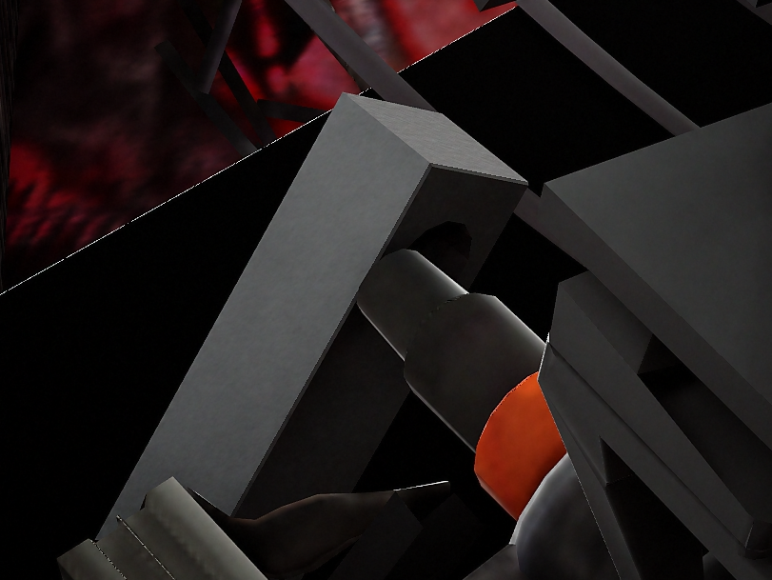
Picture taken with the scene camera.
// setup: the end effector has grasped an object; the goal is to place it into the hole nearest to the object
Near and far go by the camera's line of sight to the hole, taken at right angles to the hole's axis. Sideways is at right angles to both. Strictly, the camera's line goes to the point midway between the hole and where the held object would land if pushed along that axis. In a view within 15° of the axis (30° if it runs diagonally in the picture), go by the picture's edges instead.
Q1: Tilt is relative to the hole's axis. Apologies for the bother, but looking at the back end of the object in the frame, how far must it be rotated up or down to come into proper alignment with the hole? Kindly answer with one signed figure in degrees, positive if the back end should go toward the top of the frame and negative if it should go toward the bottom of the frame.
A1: +3°

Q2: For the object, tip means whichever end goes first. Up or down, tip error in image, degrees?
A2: Up 3°

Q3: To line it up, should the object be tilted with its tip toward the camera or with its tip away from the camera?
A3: Tilt it 2° with its tip toward the camera.

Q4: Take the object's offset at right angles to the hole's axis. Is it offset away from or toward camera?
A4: Toward

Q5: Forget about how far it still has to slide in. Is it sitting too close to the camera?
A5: Yes
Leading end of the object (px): (389, 282)
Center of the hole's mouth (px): (430, 267)
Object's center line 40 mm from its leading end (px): (536, 423)
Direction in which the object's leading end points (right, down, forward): [-0.60, -0.57, 0.56]
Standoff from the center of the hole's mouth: 2.4 mm
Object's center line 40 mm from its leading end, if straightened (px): (547, 416)
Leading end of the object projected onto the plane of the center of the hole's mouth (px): (380, 274)
